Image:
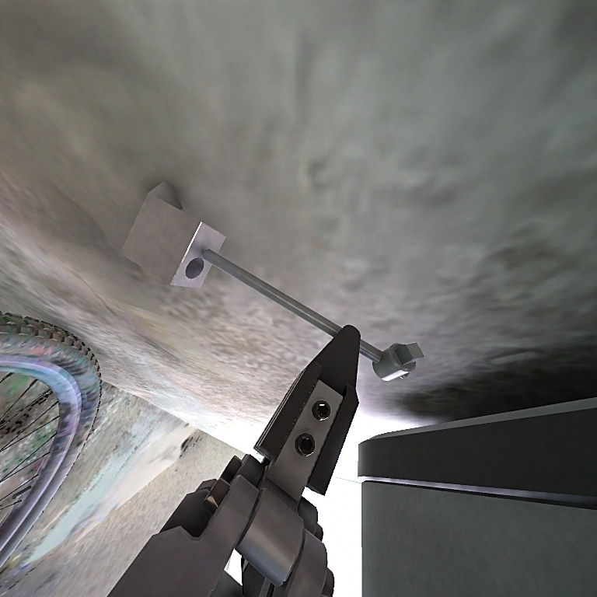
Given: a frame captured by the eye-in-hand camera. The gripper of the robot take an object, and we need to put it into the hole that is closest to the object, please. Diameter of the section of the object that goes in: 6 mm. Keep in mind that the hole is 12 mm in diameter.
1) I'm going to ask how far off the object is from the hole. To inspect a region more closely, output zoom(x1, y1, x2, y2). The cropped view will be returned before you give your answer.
zoom(170, 210, 270, 310)
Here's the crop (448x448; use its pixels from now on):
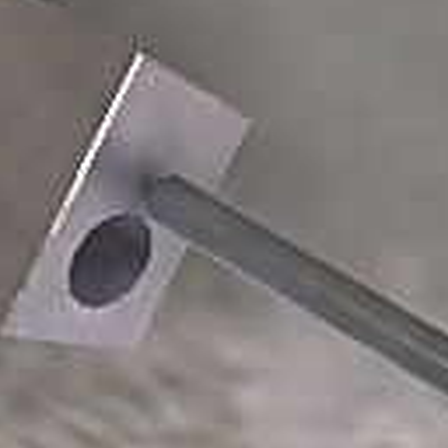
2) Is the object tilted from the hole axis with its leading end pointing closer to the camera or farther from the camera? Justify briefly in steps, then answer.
Leading end at [157, 193]
30 mm back along its center line: [377, 324]
If it were straight, that would be at [374, 316]
The difference has a component of 7.8 px farther from the camera
At about 3.72 px/mm, that's 7.8 / 3.72 = 2.1 mm
Its back end leans asin(2.1 / 30) = 4° that way, so its leading end points closer to the camera
Answer: Closer
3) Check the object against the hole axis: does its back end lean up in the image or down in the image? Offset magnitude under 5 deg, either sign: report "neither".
neither
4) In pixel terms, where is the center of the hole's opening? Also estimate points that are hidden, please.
[111, 261]
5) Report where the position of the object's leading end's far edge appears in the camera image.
[169, 201]
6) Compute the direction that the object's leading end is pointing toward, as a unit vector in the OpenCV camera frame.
[-0.85, -0.50, 0.12]
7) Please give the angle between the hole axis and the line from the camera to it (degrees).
54 deg
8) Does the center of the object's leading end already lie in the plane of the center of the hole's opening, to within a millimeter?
Yes
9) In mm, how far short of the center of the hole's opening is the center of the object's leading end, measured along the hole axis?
0.4 mm
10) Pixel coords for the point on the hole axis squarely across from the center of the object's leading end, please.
[114, 262]
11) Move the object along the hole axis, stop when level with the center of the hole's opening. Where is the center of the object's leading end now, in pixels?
[154, 191]
